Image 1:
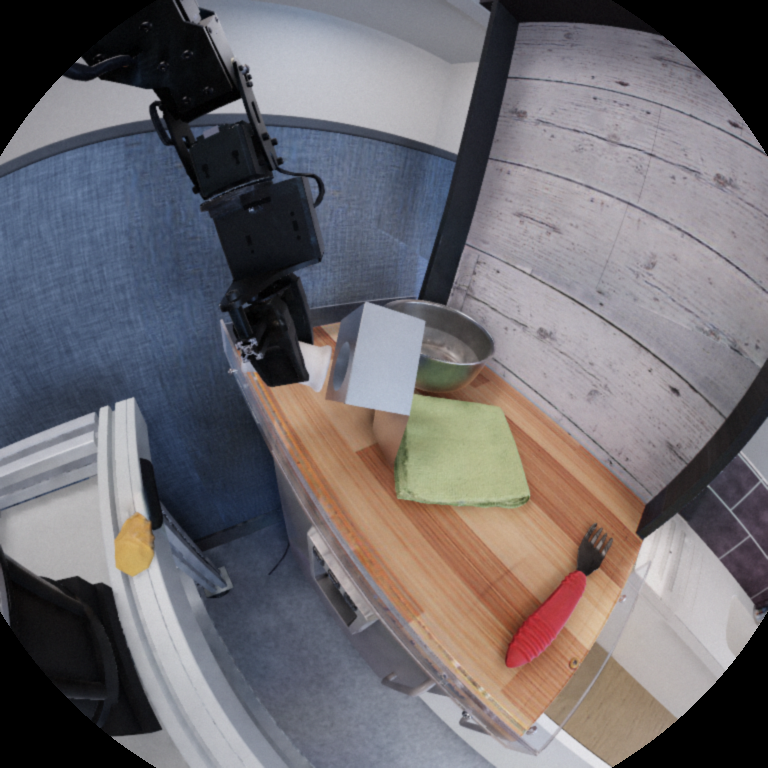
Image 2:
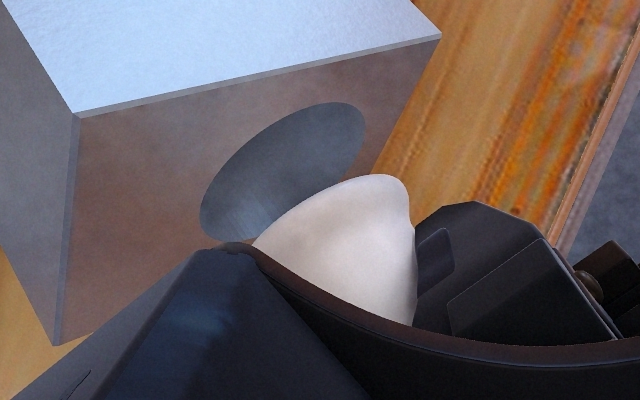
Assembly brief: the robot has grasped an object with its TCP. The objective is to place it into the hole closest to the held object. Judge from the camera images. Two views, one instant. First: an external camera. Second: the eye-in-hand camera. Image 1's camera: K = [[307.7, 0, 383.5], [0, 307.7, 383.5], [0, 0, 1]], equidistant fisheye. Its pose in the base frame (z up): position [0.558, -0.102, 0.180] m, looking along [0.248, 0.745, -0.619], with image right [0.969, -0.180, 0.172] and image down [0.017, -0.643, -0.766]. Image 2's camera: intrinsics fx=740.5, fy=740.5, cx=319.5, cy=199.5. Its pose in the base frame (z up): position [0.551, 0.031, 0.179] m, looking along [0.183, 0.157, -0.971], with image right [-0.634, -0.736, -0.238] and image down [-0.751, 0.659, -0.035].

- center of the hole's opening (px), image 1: (340, 366)
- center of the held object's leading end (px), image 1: (325, 369)
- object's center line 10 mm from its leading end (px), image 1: (310, 365)
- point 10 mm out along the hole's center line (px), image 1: (325, 362)
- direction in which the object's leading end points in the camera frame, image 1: [0.92, 0.25, 0.31]
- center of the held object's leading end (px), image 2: (320, 229)
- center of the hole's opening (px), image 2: (285, 176)
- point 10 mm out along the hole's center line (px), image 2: (321, 222)
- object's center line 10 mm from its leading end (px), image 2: (351, 280)
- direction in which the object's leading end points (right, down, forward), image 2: [-0.49, -0.79, 0.38]
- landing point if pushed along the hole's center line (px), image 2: (293, 193)
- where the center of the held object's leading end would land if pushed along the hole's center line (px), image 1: (337, 372)
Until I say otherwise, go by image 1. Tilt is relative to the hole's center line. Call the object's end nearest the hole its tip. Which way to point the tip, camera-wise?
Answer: Away from the camera.
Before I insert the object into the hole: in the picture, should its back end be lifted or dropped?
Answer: Dropped
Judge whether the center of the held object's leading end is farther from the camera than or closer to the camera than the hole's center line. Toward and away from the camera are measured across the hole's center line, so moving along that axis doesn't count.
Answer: farther
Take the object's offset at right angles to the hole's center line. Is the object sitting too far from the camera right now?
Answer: Yes
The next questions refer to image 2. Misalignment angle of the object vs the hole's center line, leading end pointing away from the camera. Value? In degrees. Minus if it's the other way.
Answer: -1.9
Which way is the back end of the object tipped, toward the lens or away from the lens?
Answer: Away from the lens
